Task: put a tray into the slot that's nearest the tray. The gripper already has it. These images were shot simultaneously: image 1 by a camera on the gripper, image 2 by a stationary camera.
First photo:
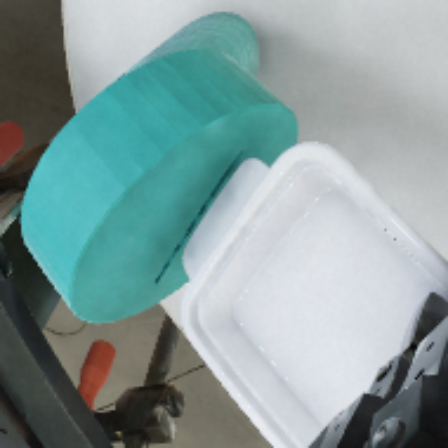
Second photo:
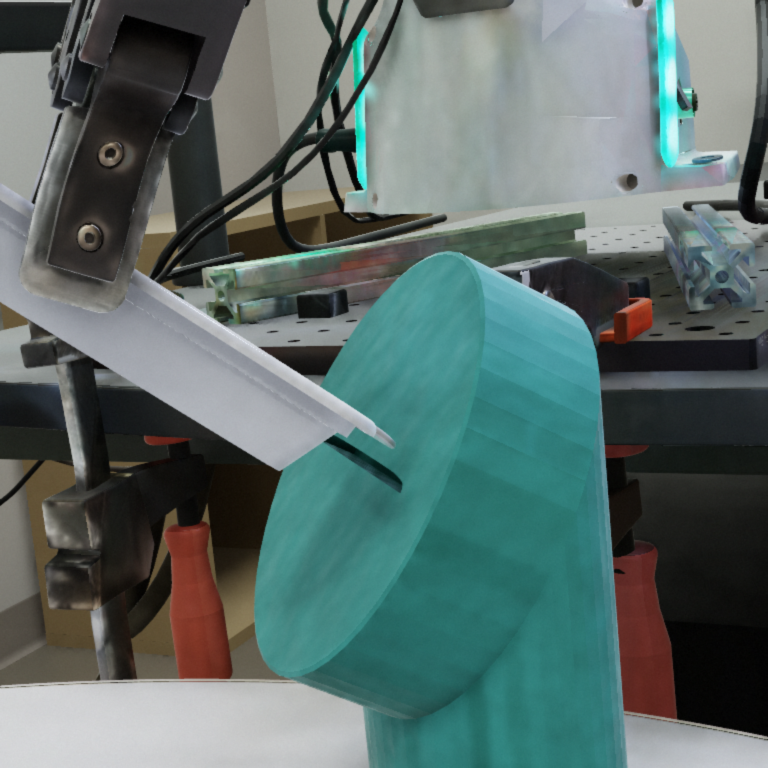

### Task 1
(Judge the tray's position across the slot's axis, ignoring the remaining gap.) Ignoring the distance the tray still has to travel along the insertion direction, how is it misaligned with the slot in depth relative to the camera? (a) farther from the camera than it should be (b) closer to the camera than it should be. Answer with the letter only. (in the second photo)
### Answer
b

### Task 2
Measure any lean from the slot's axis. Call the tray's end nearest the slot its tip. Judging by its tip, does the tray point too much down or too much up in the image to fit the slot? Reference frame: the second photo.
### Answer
down

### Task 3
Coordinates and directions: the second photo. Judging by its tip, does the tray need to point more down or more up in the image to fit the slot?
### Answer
up

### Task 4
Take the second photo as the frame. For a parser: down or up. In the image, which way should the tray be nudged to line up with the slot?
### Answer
down
